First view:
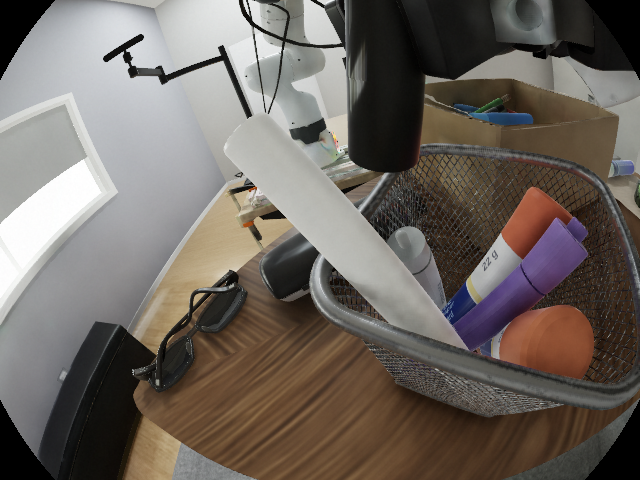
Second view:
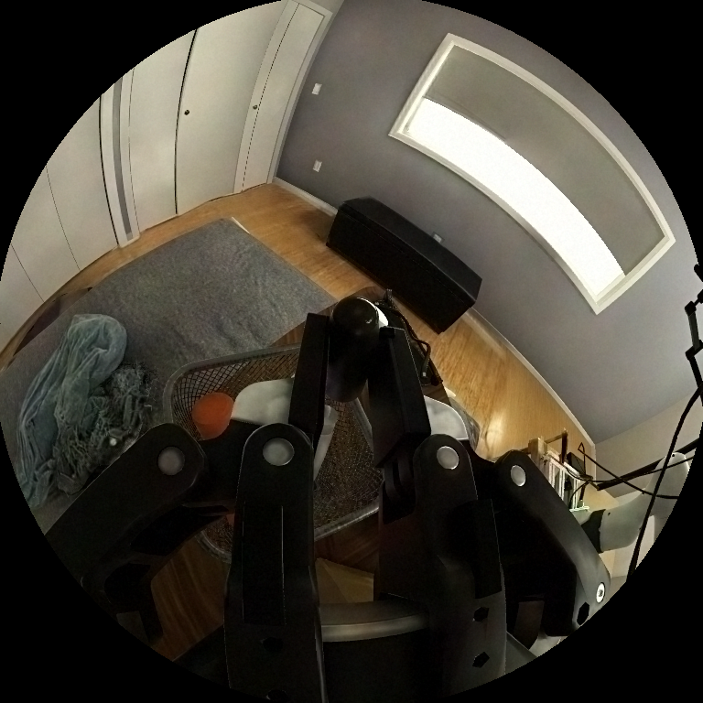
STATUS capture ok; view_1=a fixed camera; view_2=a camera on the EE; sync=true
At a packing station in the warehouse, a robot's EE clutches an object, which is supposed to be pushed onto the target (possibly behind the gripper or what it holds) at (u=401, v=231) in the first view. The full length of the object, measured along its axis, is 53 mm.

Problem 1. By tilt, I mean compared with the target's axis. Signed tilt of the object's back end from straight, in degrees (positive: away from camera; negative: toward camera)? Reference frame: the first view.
-6°

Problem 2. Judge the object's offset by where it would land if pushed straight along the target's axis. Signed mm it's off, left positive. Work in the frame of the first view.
2 mm

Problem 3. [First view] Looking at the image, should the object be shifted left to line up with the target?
No

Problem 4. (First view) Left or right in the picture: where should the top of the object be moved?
Left

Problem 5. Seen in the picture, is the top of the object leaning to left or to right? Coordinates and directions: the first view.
right

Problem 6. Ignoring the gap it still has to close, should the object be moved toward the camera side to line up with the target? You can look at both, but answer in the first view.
No

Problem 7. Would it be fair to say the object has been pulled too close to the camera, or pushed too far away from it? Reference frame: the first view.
pulled

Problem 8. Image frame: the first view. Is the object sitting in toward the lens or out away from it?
in
